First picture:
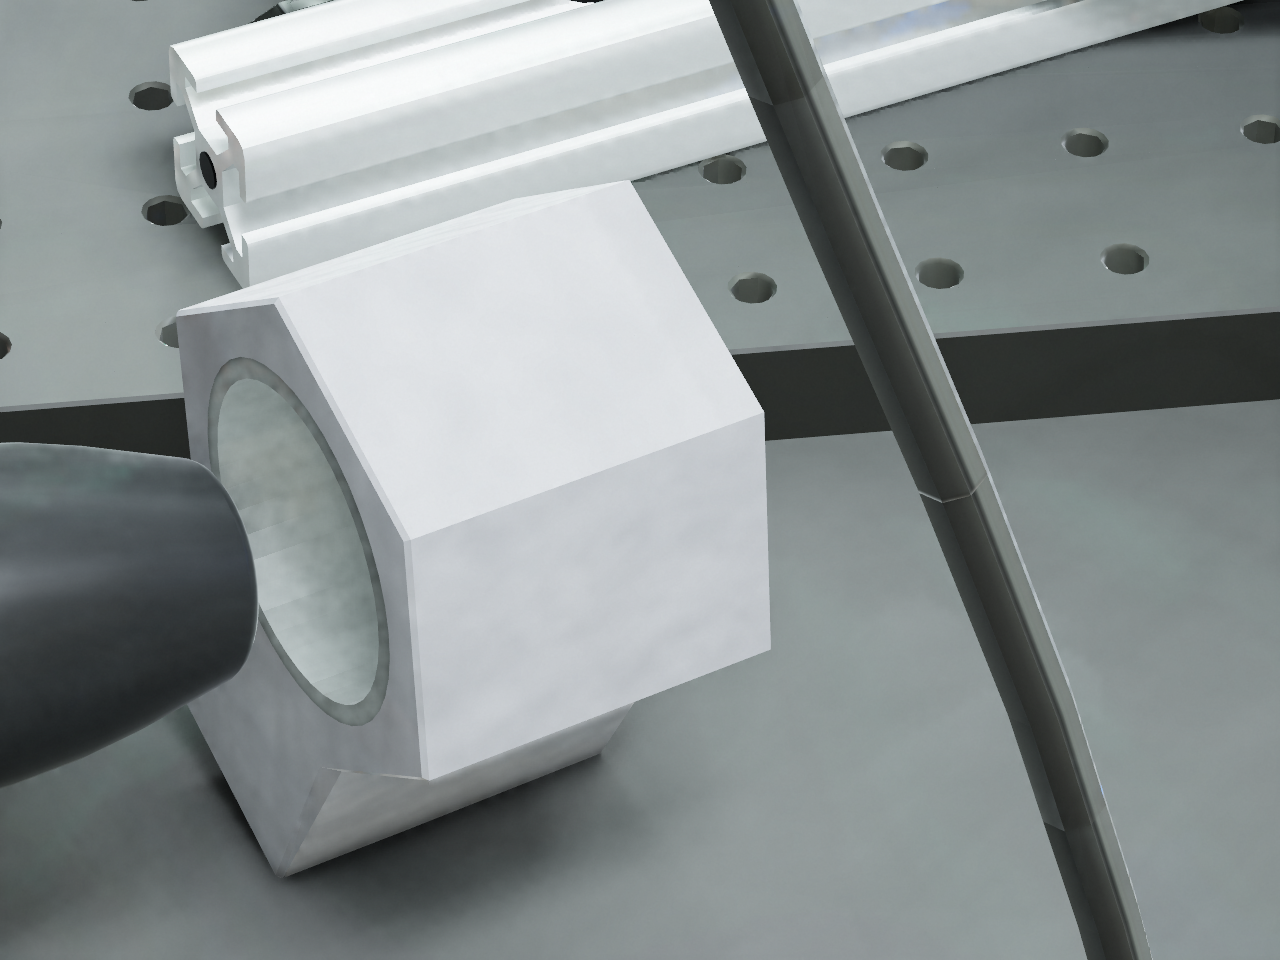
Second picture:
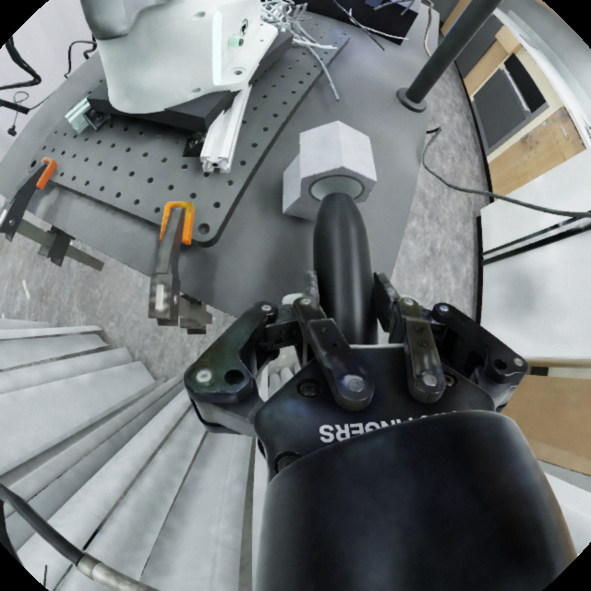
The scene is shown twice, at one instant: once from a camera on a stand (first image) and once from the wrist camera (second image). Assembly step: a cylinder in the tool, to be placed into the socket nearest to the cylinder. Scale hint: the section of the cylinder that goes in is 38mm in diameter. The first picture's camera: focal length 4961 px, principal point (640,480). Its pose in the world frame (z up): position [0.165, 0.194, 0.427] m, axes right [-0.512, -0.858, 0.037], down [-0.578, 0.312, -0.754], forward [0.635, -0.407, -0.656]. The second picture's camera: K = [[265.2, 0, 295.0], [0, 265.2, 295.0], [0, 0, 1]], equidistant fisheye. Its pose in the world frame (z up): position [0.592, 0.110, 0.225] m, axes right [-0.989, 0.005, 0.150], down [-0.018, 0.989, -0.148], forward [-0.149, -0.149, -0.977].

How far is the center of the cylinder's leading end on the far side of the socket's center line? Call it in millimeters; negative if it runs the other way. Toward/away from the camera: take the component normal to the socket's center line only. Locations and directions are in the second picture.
0

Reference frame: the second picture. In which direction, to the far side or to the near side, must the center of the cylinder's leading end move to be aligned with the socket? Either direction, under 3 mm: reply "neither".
neither

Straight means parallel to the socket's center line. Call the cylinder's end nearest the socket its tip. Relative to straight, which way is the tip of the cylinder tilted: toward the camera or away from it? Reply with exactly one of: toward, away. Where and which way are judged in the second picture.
away

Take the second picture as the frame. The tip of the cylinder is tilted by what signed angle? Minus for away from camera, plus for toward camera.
-9.1°

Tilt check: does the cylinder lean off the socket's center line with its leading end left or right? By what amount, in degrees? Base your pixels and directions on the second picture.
left, 1.3°
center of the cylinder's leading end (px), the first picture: (214,567)
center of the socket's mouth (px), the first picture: (296,542)
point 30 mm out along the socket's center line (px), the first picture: (53,629)
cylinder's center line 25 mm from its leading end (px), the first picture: (8,609)
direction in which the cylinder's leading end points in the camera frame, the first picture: [0.86, -0.17, 0.49]
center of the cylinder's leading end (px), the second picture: (337,201)
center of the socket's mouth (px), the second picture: (336,190)
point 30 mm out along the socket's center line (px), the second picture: (339,225)
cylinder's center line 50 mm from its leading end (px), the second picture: (342,261)
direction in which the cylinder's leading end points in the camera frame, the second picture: [0.00, -0.95, 0.31]
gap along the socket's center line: 10 mm
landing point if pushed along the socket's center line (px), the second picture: (336,190)
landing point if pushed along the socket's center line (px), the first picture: (295,539)

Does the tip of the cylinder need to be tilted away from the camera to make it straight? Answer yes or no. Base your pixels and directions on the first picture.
no

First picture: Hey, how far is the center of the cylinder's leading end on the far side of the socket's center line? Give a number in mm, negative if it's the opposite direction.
0

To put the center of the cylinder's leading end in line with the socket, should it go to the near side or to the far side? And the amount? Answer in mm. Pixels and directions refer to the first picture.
0 mm

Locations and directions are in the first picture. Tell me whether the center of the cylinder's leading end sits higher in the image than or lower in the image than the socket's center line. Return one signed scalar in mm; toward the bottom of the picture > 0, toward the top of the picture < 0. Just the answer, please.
0
